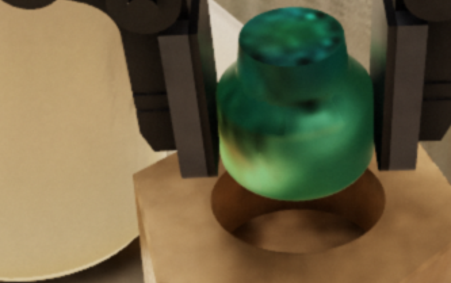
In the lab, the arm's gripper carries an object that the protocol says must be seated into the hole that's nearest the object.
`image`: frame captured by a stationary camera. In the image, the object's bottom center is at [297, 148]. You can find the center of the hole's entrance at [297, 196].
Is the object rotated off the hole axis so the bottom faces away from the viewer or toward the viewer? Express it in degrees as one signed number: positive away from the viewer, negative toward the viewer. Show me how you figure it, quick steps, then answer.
Bottom at [297, 148]
20 mm back along its center line: [292, 70]
If it were straight, that would be at [295, 62]
The difference has a component of 6.8 px toward the viewer
At about 2.41 px/mm, that's 6.8 / 2.41 = 2.8 mm
Its tail end leans asin(2.8 / 20) = 8° that way, so its bottom points away from the viewer
So: 8
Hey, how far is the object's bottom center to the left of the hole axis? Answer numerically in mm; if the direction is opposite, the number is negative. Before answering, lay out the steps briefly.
Bottom at [297, 148], hole at [297, 196]
Gap along the axis ≈ 10.4 mm
Pushed straight in, it lands at [298, 190]
Its miss has a component of 0.6 px to the right
Scale that way ≈ 4.79 px/mm
Offset = 0.6 / 4.79 = 0.1 mm
So: -0.1
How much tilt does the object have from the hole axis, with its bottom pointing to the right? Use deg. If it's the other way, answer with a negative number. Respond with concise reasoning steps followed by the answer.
Bottom at [297, 148]
20 mm back along its center line: [292, 70]
If it were straight, that would be at [295, 62]
The difference has a component of 2.7 px to the left
At about 5.13 px/mm, that's 2.7 / 5.13 = 0.5 mm
Its tail end leans asin(0.5 / 20) = 1° that way, so its bottom points to the right
So: 1
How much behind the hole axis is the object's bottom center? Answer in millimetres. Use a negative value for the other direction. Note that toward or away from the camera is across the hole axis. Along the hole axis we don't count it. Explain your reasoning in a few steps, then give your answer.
Bottom at [297, 148], hole at [297, 196]
Gap along the axis ≈ 10.4 mm
Pushed straight in, it lands at [298, 190]
Its miss has a component of 5.3 px away from the viewer
Scale that way ≈ 2.84 px/mm
Offset = 5.3 / 2.84 = 1.9 mm
So: 1.9
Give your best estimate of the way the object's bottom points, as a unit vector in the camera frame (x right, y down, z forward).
[0.07, 0.84, 0.54]
